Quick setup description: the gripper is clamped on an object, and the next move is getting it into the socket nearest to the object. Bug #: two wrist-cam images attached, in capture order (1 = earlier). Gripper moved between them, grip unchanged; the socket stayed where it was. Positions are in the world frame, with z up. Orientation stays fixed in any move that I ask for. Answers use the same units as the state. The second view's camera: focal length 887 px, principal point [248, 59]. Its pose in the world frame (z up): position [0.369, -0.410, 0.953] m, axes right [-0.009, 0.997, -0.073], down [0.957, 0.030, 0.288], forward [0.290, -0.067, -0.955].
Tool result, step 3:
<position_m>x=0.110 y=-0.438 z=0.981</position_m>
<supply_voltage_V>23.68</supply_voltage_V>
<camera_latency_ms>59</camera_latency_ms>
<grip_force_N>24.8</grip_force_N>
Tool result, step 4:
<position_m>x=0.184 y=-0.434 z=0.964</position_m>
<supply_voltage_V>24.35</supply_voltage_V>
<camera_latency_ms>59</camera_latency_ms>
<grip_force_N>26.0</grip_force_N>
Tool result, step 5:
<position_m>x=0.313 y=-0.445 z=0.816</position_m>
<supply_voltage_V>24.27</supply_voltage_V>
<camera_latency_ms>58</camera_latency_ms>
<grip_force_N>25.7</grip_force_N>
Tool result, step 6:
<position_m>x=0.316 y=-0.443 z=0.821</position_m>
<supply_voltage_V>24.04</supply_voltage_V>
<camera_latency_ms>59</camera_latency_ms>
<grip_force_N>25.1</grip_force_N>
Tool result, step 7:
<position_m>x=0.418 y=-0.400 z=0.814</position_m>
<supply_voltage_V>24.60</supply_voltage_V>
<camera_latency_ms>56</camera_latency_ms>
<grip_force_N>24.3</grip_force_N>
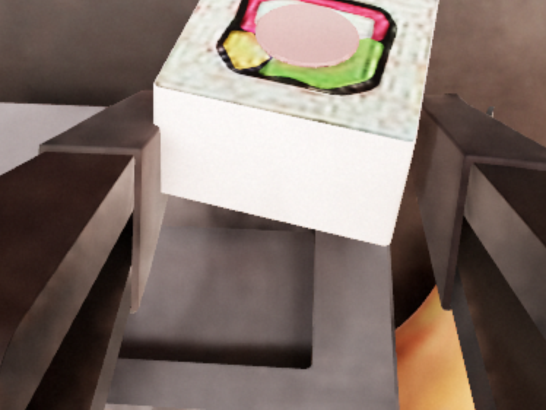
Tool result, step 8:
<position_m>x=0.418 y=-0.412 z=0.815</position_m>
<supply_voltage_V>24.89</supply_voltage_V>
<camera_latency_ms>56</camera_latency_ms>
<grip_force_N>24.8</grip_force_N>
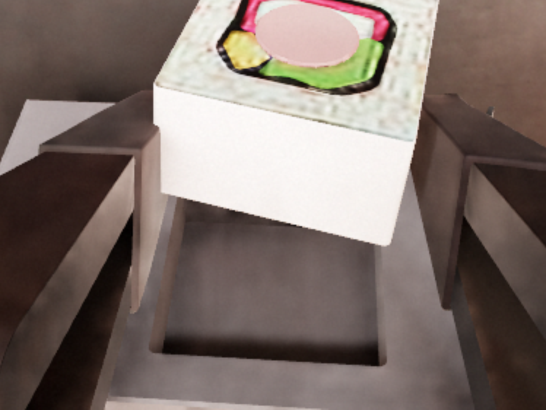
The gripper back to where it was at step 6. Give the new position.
x=0.316 y=-0.443 z=0.821
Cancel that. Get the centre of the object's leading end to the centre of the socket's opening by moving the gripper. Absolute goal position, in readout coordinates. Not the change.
x=0.444 y=-0.415 z=0.810
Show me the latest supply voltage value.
24.89 V
